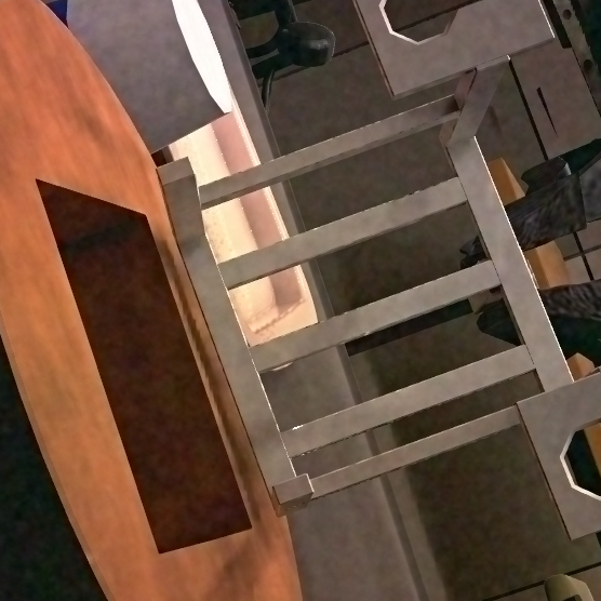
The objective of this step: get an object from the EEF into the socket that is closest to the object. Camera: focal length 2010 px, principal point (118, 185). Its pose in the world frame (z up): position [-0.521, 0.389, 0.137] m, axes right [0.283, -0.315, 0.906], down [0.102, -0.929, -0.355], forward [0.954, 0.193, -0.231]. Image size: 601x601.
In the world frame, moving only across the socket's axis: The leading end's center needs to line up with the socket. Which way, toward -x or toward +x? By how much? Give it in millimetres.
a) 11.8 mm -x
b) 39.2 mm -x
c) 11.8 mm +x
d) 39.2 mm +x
a
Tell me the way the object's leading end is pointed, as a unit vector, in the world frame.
[-0.23, -0.02, -0.97]
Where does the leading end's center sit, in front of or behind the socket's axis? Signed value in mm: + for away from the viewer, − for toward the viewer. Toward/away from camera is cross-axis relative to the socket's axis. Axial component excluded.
11.6
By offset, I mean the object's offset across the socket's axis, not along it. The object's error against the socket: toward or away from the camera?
Away
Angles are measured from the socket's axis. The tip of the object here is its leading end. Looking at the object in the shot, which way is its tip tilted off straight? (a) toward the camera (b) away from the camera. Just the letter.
a
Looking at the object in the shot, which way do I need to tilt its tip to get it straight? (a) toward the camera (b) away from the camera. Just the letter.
b
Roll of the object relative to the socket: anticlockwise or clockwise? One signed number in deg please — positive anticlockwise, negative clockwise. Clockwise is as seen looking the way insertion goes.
-0.6
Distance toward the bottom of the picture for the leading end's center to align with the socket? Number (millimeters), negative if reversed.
-2.6
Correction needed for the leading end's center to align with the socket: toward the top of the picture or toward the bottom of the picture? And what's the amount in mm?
2.6 mm up
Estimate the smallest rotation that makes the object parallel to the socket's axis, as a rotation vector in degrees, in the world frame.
[1, -13, 0]
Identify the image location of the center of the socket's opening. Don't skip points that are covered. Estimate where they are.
(151, 366)
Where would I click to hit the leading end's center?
(220, 355)
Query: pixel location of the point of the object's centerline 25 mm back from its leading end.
(334, 313)
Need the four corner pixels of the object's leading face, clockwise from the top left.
(154, 167), (279, 506), (277, 518), (171, 231)
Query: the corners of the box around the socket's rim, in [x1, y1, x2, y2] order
[34, 177, 252, 554]
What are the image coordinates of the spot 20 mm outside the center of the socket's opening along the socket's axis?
(243, 332)
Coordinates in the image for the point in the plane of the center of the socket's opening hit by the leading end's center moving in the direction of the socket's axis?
(169, 373)
